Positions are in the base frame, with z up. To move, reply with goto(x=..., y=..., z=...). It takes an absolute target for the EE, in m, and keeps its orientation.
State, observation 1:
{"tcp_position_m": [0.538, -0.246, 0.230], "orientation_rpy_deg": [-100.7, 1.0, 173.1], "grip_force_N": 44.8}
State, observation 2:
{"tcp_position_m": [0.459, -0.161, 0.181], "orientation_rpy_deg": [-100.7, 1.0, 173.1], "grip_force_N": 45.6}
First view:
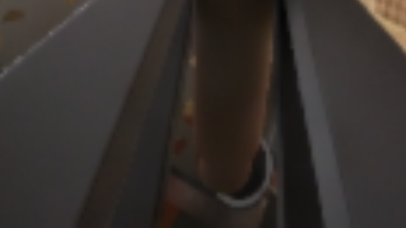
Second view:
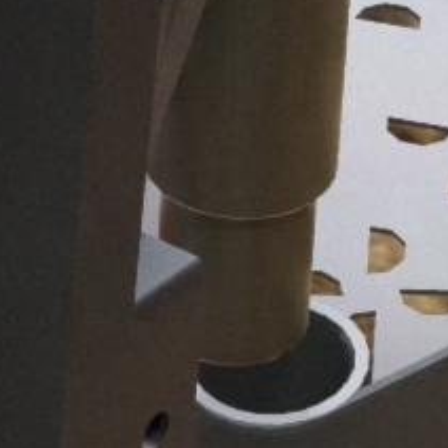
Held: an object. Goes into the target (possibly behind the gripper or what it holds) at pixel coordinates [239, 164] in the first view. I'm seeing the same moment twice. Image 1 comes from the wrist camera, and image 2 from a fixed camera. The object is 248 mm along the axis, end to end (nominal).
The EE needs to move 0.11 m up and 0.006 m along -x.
goto(x=0.453, y=-0.161, z=0.291)
